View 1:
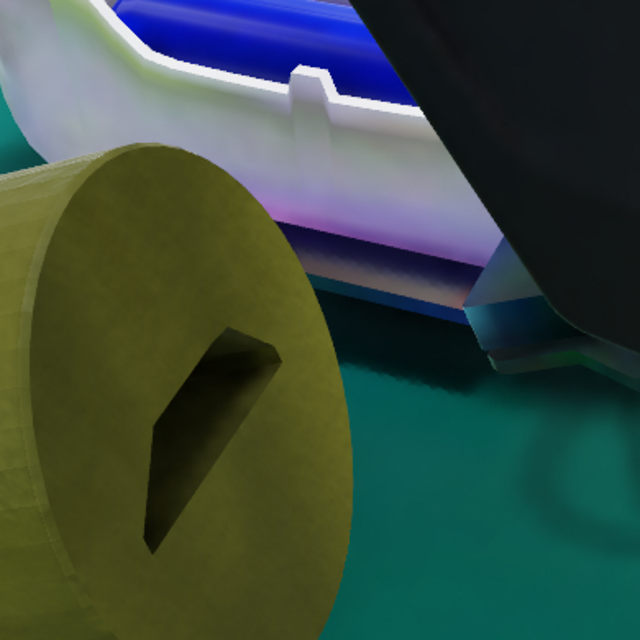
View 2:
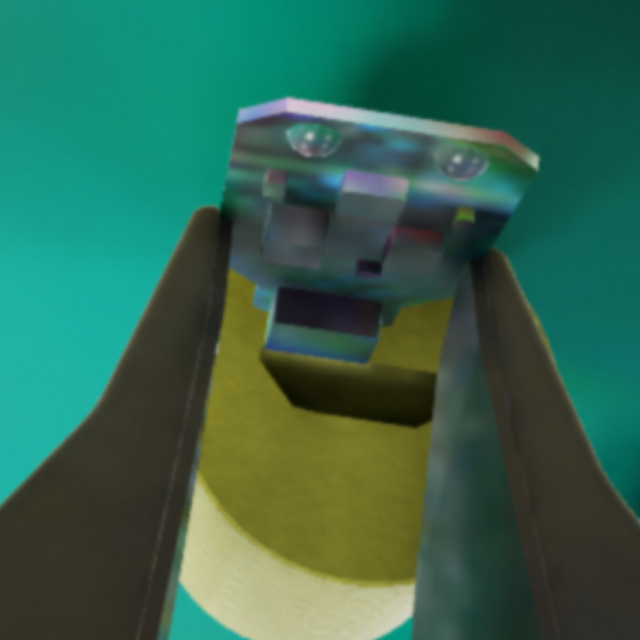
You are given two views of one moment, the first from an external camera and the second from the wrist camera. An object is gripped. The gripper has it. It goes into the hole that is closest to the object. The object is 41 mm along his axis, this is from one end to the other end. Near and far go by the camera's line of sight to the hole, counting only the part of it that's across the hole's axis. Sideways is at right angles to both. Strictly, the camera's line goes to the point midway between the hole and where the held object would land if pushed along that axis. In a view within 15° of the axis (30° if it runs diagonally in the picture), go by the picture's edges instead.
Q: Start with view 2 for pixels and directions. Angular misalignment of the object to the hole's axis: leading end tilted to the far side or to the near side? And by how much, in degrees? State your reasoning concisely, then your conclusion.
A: Leading end at (318, 333)
30 mm back along its center line: (369, 204)
If it were straight, that would be at (372, 209)
The difference has a component of 3.4 px to the far side
At about 13.09 px/mm, that's 3.4 / 13.09 = 0.3 mm
Its tail end leans asin(0.3 / 30) = 1° that way, so its leading end points to the near side
Answer: 1 degree to the near side

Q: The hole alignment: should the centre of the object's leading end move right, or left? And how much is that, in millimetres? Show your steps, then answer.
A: Leading end at (318, 333), hole at (370, 391)
Gap along the axis ≈ 19.1 mm
Pushed straight in, it lands at (292, 391)
Its miss has a component of 69.3 px left
Scale that way ≈ 10.46 px/mm
Offset = 69.3 / 10.46 = 6.6 mm
Answer: 6.6 mm right

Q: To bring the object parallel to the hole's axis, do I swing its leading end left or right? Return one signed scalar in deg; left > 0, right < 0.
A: 1

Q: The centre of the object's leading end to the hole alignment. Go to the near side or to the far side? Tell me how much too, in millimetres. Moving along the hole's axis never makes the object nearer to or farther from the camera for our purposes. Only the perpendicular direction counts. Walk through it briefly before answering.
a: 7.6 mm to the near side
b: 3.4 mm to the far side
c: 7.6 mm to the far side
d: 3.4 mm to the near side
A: View 2: leading end at (318, 333), hole at (370, 391)
View 1: leading end at (496, 297), hole at (201, 419)
Let g be the gap along the axis, d the offset away from view 2's camera, and s the offset to the right in view 2
s ≈ -6.6 mm
In view 2 it looks 2.0 mm out along the axis: 0.3 g + 0.95 d + 0.06 s = 2.0
In view 1 it looks 19.1 mm out along the axis: 0.84 g + 0.1 d - 0.54 s = 19.1
Solving: g = 18.9 mm, d = -3.4 mm
Answer: b

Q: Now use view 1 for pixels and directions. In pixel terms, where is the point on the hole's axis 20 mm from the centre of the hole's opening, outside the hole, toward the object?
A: (478, 377)

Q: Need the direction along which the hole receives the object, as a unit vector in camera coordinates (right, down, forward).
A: [-0.70, 0.18, 0.69]

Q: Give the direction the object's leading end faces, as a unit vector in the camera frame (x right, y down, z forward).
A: [-0.71, 0.17, 0.68]

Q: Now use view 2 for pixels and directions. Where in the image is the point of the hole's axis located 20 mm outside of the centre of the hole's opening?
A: (406, 330)

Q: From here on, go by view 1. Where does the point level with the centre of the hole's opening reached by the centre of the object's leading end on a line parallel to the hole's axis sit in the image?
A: (237, 342)

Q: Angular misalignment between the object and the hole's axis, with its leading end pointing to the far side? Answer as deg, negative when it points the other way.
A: -1

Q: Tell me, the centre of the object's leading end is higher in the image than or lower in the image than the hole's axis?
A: higher
